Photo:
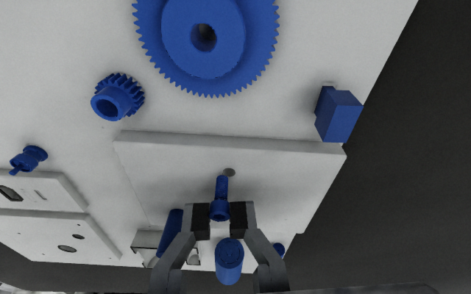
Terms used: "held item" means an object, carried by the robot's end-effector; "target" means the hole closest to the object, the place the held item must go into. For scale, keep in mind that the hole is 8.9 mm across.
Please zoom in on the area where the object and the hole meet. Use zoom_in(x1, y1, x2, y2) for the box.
zoom_in(170, 140, 270, 240)
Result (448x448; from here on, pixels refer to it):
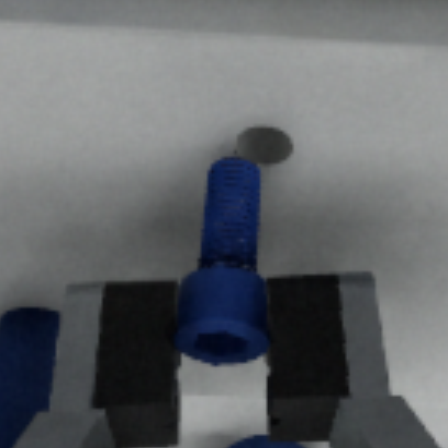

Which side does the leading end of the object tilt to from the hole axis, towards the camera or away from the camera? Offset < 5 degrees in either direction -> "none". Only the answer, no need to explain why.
none

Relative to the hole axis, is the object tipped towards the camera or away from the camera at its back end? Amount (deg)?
away, 4 degrees

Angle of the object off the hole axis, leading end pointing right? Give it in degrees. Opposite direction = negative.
-2

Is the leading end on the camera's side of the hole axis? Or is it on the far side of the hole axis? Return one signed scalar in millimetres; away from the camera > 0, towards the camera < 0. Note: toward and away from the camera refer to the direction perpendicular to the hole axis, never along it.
2.6

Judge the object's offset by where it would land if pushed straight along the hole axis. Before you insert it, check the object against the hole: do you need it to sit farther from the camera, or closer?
Closer

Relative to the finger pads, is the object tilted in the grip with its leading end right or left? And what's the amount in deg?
right, 5 degrees
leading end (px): [234, 171]
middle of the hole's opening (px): [263, 146]
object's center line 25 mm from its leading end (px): [223, 320]
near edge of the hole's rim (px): [266, 126]
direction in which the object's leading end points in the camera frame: [0.01, -0.70, 0.72]

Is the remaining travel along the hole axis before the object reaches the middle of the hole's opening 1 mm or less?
no
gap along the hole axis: 3.5 mm
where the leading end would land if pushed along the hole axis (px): [236, 154]
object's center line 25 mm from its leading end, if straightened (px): [218, 313]
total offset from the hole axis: 4.9 mm
